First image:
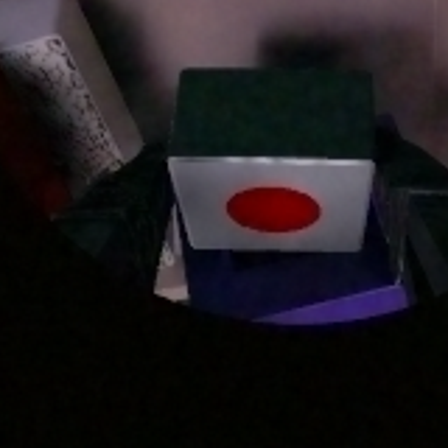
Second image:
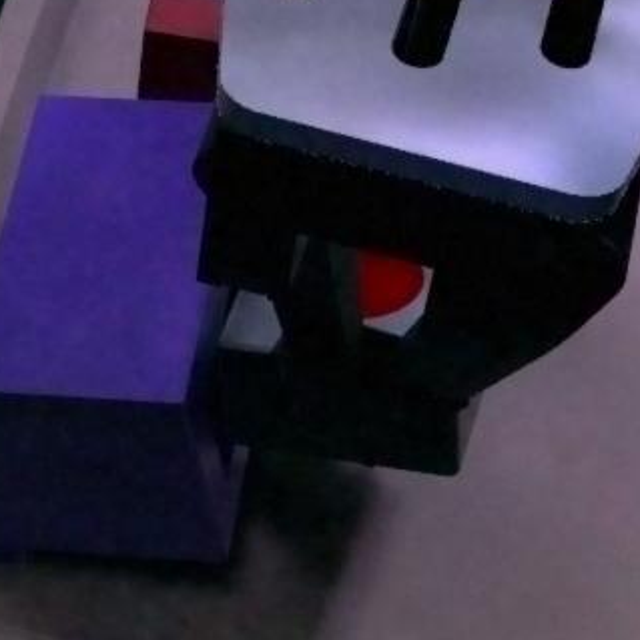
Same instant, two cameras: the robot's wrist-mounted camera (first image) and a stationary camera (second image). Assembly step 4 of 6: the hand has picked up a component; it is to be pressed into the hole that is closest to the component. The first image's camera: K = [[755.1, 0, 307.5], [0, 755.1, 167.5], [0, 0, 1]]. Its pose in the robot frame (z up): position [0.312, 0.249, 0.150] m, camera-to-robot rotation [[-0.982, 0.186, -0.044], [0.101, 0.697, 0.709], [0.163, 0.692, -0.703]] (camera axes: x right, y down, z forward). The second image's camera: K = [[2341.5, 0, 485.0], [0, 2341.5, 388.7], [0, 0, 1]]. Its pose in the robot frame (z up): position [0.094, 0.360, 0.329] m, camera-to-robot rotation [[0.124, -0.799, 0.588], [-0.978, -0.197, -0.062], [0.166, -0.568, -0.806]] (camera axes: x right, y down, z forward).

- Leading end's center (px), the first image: (278,211)
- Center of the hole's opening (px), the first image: (301,210)
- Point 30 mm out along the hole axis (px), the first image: (287,134)
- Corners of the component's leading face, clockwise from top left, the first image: (200,171), (360,173), (362,253), (190,250)
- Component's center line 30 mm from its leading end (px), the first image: (271,132)
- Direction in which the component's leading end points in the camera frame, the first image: [0.01, 0.55, 0.84]
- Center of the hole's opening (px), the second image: (237,341)
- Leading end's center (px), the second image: (251,317)
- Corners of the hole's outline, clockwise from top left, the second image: (248,199), (266,284), (226,484), (205,404)
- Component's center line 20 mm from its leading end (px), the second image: (377,331)
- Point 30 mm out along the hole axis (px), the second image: (431,352)
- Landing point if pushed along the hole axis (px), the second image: (243,316)
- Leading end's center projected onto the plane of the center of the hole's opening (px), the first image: (278,213)
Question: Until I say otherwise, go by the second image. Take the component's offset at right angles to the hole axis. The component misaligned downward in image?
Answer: No
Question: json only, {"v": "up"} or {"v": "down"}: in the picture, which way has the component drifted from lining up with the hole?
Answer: {"v": "up"}
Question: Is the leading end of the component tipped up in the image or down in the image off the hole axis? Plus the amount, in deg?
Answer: Up, 3.1°
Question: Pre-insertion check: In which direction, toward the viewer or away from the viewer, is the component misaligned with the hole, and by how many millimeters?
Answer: Away from the viewer, 3.3 mm
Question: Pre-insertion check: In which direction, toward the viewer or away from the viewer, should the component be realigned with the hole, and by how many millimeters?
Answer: Toward the viewer, 3.3 mm
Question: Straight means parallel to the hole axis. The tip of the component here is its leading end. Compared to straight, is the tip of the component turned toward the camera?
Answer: No
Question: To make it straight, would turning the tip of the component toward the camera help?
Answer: Yes
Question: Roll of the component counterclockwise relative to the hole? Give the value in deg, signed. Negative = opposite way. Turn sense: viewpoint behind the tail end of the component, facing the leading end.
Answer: -14.0
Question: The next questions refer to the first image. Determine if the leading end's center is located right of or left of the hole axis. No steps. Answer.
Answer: Left
